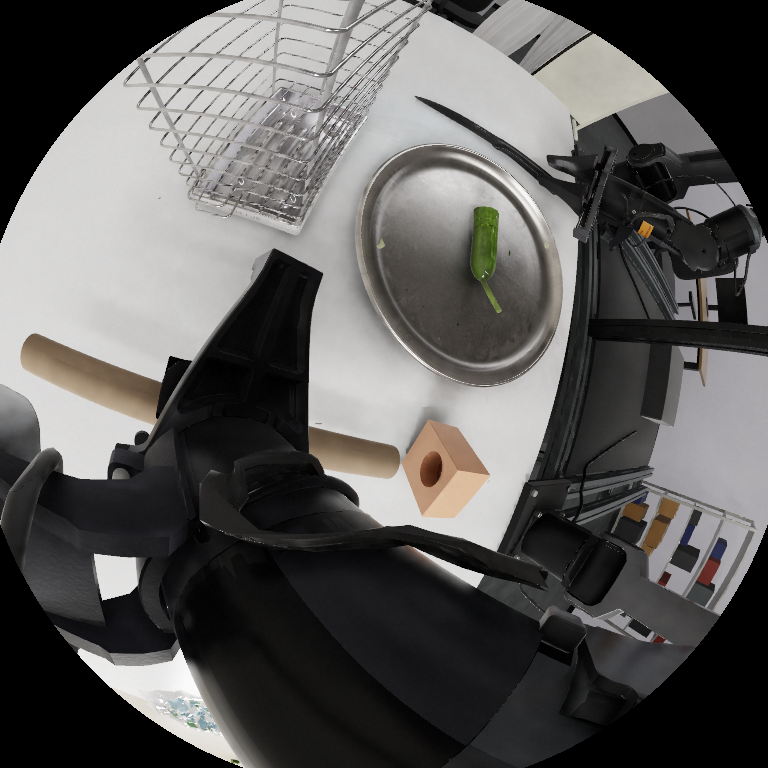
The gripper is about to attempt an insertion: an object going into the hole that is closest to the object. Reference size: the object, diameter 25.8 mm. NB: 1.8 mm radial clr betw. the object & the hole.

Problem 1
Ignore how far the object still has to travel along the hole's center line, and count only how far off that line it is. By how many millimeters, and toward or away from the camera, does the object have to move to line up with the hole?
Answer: 3.5 mm toward the camera.

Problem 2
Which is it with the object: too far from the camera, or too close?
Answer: Too far from the camera, 3.5 mm.

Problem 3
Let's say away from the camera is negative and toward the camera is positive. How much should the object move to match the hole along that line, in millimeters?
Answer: +3.5 mm

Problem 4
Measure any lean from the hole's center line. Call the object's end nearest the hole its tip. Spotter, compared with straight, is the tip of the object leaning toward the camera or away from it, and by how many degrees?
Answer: Away from the camera, 6°
